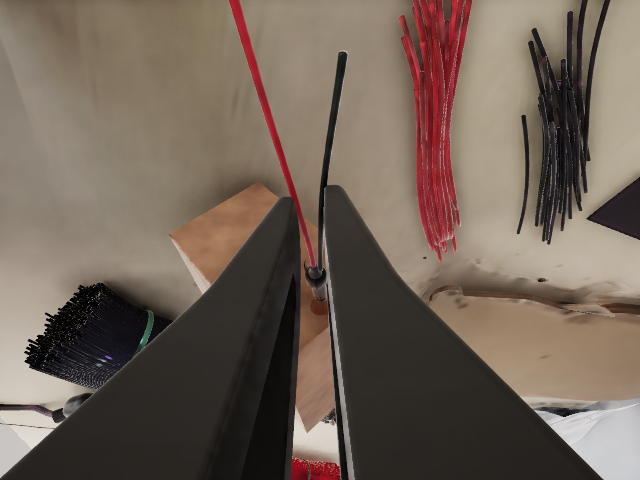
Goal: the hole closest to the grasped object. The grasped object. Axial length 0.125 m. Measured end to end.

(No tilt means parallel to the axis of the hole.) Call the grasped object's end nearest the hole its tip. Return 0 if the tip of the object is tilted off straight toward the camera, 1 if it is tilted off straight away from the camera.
1
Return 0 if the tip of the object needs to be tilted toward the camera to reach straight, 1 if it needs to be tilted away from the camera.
0
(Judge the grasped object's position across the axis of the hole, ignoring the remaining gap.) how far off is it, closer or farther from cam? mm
farther, 0.9 mm
